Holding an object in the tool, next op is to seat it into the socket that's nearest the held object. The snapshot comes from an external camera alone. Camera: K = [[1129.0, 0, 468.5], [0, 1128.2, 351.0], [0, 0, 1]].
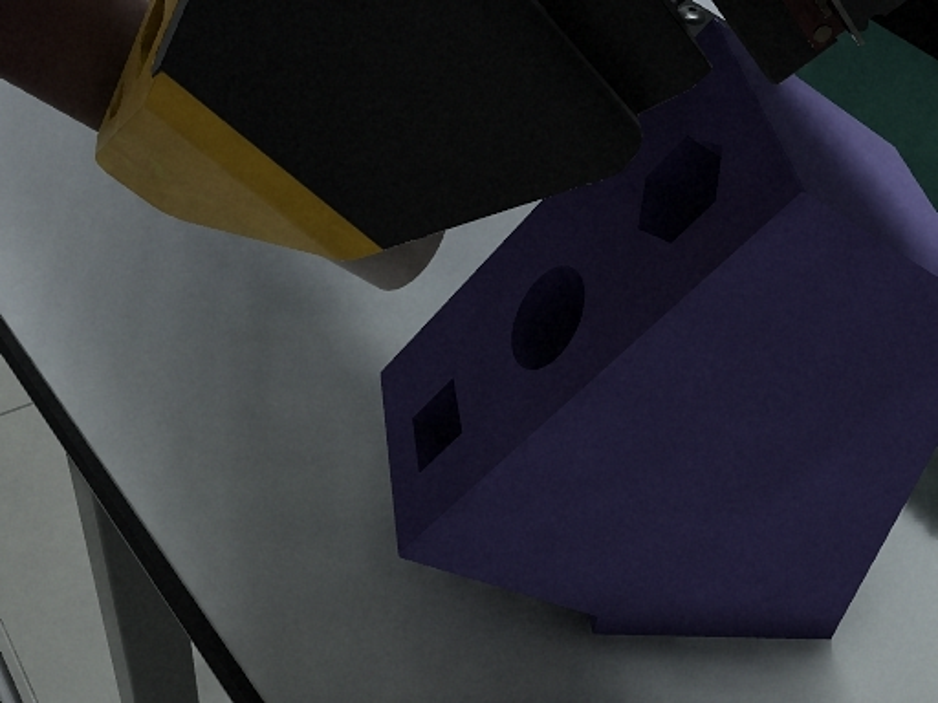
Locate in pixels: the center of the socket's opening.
[546, 317]

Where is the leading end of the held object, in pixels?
[412, 240]

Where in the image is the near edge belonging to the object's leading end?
[439, 253]

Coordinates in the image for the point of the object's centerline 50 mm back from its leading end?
[147, 81]

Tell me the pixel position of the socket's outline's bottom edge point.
[522, 367]

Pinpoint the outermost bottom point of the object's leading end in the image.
[383, 291]

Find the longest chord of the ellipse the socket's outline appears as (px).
111 px

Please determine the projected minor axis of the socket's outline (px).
61 px

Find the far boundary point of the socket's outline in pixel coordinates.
[520, 304]

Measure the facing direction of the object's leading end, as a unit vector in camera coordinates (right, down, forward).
[0.73, 0.40, 0.56]

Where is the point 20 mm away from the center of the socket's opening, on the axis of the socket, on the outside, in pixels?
[459, 276]

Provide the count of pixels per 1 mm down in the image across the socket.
5.5

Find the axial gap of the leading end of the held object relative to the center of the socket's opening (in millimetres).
31.6 mm

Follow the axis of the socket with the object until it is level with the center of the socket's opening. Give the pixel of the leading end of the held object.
[554, 308]

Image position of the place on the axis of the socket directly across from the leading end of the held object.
[405, 251]

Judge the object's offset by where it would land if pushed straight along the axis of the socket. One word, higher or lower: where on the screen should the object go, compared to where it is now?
lower

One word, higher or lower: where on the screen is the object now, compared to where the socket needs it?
higher

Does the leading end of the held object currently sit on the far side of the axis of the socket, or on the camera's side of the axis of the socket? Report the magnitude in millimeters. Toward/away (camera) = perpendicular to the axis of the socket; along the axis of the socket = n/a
Camera's side, 0.9 mm

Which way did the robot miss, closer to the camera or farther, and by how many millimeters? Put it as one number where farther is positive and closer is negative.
-0.9 mm

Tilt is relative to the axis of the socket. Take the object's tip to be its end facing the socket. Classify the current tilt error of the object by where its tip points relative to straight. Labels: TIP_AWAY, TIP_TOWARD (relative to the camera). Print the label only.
TIP_AWAY

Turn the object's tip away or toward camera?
toward

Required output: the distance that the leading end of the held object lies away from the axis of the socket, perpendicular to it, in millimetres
2.3 mm
